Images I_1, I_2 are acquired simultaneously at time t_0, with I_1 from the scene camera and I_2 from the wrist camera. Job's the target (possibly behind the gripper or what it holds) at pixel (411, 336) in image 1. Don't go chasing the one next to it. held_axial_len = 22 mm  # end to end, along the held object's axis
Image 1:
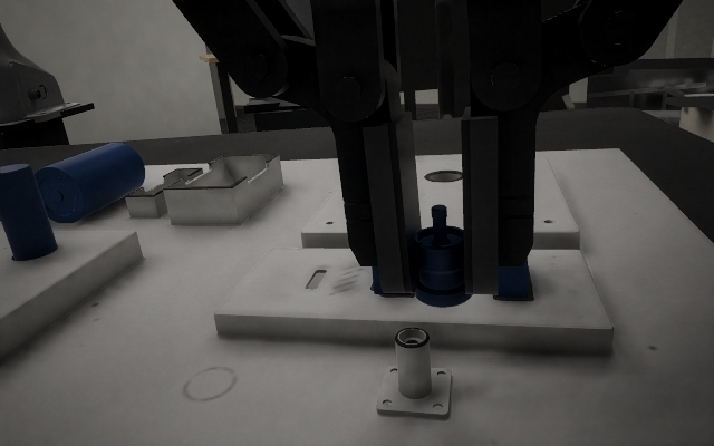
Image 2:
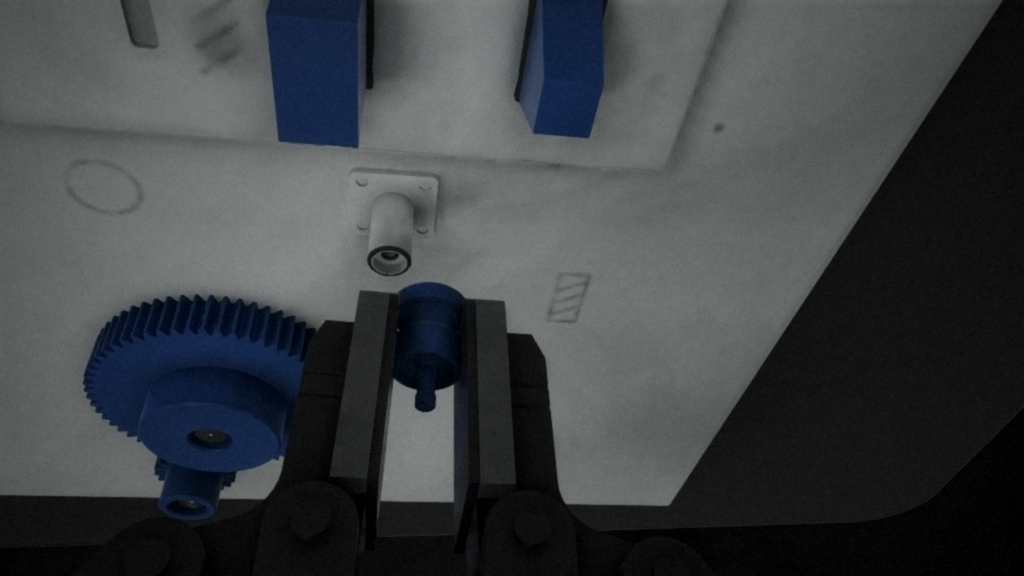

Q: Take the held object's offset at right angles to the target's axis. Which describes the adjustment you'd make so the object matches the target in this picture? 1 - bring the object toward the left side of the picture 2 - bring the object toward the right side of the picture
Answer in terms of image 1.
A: 1
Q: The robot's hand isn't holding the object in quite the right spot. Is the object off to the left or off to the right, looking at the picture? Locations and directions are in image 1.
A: It's off to the right.
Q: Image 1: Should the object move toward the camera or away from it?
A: toward
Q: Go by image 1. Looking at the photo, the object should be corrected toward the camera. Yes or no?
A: Yes
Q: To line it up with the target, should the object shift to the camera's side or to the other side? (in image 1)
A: the camera's side
